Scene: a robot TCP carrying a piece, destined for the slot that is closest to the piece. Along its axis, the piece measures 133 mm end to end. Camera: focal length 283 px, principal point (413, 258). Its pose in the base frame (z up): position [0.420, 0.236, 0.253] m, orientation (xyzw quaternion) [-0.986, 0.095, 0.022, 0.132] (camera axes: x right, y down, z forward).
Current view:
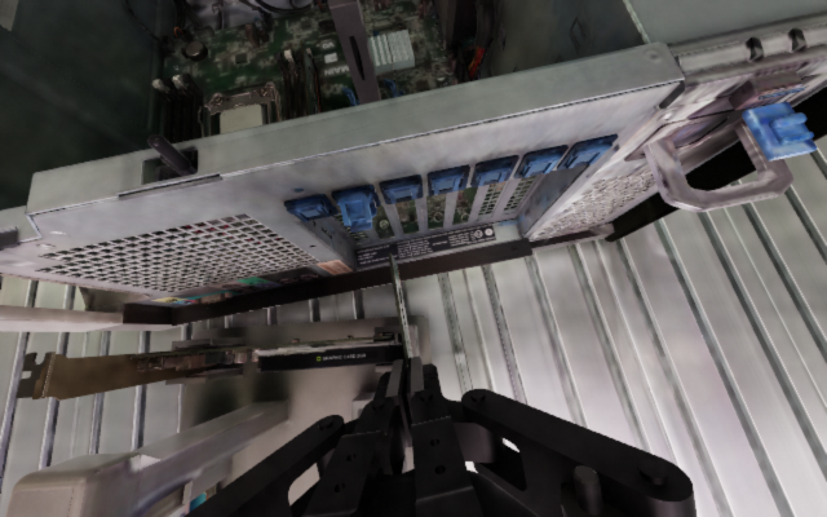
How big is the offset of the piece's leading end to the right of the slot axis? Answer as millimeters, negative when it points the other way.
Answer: 0

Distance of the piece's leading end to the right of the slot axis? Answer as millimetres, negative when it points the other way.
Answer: 0

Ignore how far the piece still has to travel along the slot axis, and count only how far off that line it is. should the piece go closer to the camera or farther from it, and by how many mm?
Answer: closer to the camera, 19 mm

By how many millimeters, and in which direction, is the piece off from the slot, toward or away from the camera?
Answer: 19 mm away from the camera

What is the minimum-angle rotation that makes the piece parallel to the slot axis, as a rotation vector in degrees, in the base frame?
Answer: [-1, 0, 0]

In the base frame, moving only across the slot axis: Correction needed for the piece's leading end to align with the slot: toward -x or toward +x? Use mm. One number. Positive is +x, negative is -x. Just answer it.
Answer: 1

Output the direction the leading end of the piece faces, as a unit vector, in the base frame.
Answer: [0.00, 1.00, 0.02]

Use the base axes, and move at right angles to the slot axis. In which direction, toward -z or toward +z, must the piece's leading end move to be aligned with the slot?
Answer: +z
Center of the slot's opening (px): (358, 60)
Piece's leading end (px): (392, 258)
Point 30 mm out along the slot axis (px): (364, 95)
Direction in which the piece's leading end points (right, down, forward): [-0.18, -0.95, 0.24]
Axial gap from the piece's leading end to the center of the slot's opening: 134 mm
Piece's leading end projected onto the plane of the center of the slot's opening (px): (363, 85)
